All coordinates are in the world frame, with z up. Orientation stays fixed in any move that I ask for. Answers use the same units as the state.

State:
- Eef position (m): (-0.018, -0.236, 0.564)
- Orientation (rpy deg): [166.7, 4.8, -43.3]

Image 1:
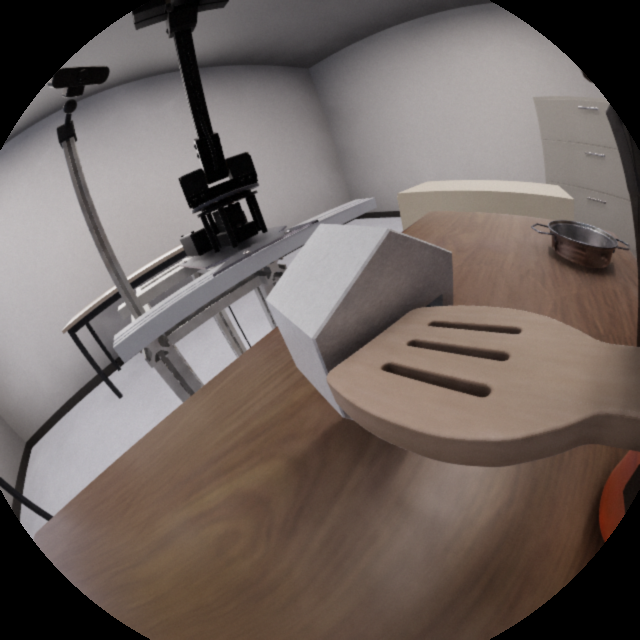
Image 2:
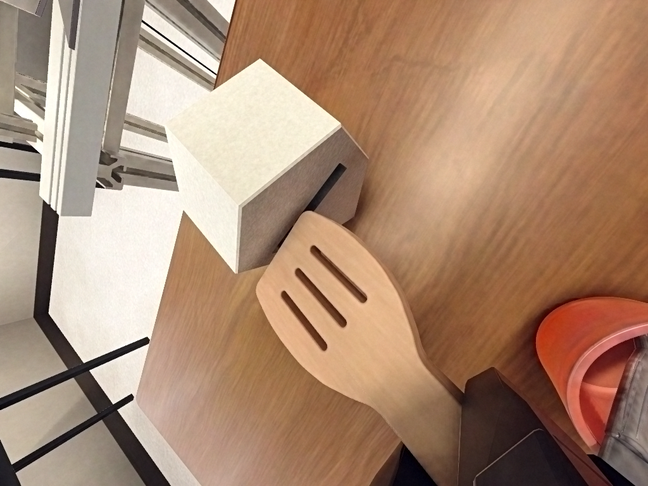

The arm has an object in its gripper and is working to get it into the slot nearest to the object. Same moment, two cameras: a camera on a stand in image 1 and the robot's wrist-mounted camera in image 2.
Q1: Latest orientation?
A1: [166.7, 4.8, -43.3]
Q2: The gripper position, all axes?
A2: (-0.018, -0.236, 0.564)
